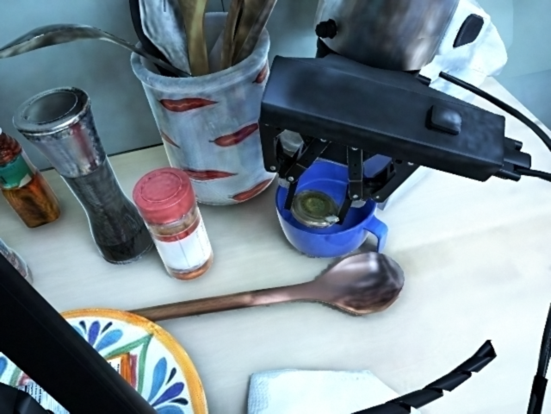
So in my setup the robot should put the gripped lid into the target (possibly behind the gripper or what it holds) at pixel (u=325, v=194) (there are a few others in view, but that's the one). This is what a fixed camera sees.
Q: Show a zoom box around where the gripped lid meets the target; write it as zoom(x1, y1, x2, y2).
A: zoom(180, 100, 420, 340)
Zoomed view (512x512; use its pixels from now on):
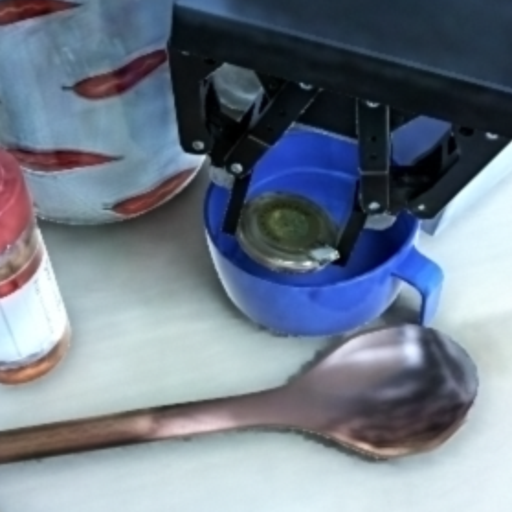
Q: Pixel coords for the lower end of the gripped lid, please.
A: (286, 235)
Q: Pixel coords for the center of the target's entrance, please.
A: (310, 202)
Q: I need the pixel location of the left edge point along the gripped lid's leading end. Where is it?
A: (234, 227)
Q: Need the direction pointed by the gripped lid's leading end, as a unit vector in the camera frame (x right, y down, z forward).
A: [-0.15, 0.70, 0.70]
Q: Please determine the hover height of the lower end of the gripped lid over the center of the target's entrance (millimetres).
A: 14.4
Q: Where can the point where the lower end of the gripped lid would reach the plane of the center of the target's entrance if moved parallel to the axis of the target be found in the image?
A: (287, 255)
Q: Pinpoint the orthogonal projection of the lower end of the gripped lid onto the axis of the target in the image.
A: (310, 181)
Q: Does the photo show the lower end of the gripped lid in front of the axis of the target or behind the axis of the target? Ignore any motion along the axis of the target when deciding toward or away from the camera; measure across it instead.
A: in front
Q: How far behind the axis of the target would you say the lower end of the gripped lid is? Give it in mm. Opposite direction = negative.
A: -33.8
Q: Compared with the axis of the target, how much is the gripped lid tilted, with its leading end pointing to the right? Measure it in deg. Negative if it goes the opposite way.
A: -14.3
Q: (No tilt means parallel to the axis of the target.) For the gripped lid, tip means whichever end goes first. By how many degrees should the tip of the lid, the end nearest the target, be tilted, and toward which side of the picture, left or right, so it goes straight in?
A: 14.3° to the right
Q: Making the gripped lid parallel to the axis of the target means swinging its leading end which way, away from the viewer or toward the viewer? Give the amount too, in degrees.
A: 3.5° away
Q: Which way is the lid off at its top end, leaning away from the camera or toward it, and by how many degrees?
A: Away from the camera, 3.5°
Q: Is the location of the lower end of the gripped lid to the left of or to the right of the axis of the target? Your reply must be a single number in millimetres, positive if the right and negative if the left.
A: -12.2
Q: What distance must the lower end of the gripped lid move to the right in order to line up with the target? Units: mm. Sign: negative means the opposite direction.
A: 12.2
